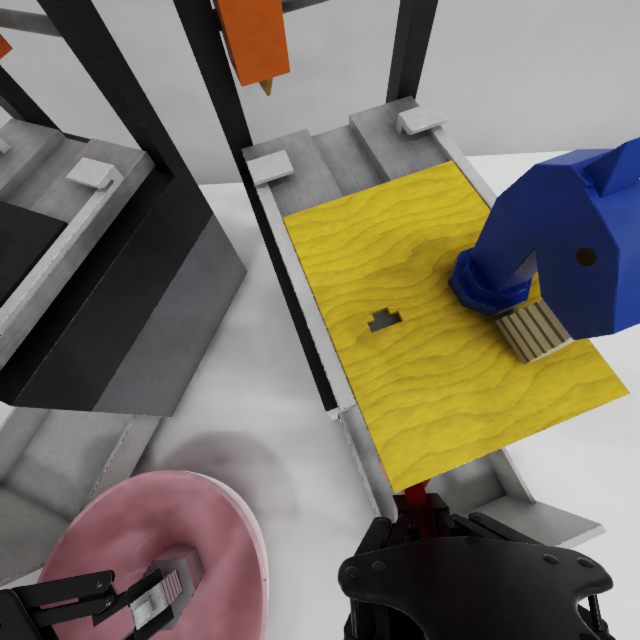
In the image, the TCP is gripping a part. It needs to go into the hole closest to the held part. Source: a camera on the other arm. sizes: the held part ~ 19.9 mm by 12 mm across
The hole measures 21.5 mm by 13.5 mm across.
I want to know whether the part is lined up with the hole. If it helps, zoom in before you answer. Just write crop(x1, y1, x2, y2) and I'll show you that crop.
crop(120, 530, 230, 640)
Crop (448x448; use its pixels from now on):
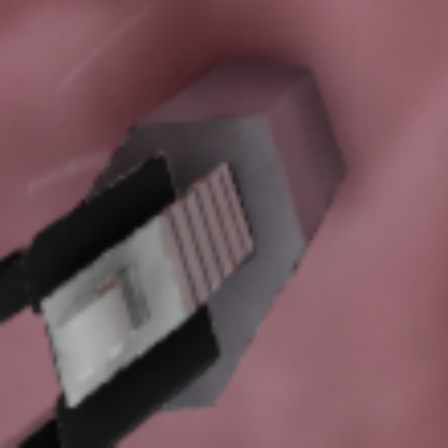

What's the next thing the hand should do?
Tilt the part's back end 4° right, pivoting on its leading end. Shift the part 1.1 mm left and 2.6 mm down in the image. Then push it straight in.

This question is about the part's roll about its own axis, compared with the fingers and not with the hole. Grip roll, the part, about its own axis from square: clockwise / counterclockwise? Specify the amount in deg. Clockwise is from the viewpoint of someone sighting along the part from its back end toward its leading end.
1° counterclockwise
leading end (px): [170, 254]
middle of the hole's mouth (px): [173, 259]
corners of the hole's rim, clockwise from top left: [84, 263], [231, 161], [259, 254], [109, 365]
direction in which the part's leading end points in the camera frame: [-0.20, 0.53, 0.83]
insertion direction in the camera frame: [-0.26, 0.54, 0.80]
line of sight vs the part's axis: 15°

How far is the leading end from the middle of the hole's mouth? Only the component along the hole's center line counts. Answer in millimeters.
Can't tell exactly when looking along the axis: about 3 to 31 mm. A side view would help.
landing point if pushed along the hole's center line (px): [185, 236]
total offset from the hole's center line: 2.8 mm
